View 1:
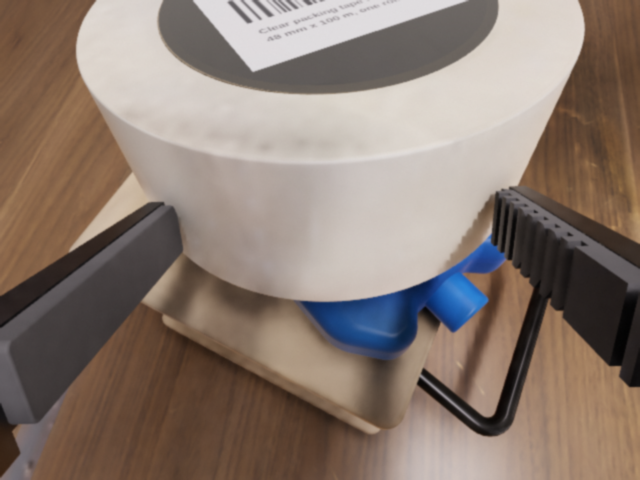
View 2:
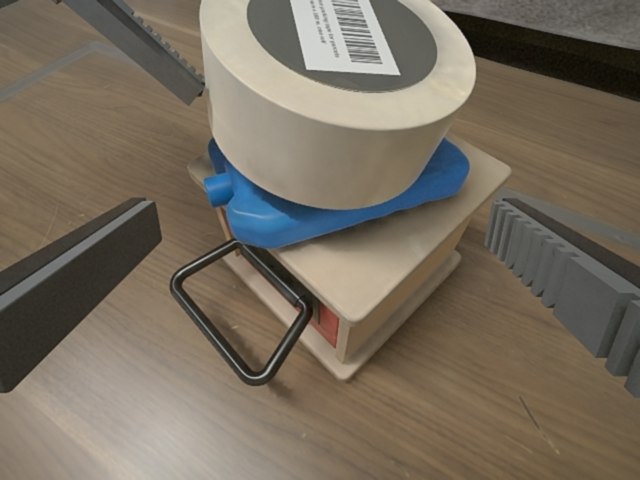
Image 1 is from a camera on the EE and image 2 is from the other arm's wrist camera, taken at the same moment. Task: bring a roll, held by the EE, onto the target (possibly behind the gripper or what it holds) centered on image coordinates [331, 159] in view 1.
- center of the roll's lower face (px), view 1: (330, 147)
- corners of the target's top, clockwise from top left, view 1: (156, 114), (304, 25), (538, 213), (371, 362)
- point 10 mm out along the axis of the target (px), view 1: (330, 142)
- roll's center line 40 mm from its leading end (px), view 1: (326, 29)
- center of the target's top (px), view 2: (333, 143)
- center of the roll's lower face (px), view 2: (323, 117)
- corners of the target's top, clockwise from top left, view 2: (206, 126), (403, 82), (471, 160), (236, 226)
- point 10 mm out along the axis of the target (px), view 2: (334, 128)
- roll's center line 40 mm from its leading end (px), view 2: (340, 46)
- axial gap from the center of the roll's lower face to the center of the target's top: 15 mm
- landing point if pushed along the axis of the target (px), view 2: (323, 140)
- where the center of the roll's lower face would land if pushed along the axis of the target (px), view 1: (331, 173)
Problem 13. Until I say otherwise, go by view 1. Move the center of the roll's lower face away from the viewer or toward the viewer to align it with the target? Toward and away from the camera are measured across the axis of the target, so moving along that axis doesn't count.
away
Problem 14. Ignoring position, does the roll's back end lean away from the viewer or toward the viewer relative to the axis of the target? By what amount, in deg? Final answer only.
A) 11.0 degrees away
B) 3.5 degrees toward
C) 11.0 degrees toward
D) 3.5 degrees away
A
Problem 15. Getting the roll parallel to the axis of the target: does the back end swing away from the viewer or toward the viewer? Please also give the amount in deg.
toward, 11.0 degrees
